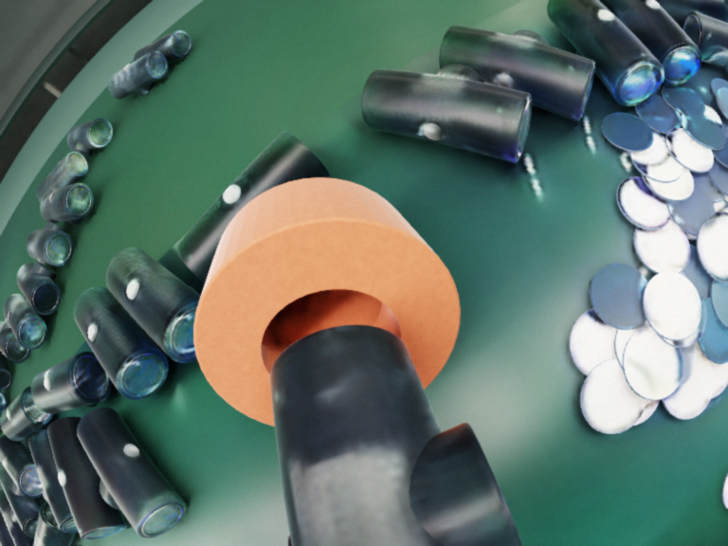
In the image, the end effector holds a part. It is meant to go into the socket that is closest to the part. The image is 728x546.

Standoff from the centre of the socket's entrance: 13 mm
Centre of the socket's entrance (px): [332, 350]
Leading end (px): [340, 369]
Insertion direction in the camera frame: [-0.21, -0.48, 0.85]
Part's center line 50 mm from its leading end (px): [377, 513]
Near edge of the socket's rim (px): [319, 291]
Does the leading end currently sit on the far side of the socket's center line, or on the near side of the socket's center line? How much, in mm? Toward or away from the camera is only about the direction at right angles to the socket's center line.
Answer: Near side, 3 mm
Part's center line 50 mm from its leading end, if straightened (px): [374, 503]
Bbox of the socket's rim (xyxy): [261, 289, 401, 397]
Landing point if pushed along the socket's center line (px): [334, 344]
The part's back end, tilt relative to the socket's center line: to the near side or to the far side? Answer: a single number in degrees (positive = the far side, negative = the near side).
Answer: 11
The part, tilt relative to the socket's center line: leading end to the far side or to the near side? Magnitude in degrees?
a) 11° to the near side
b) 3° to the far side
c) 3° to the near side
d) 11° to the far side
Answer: a
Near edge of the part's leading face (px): [330, 324]
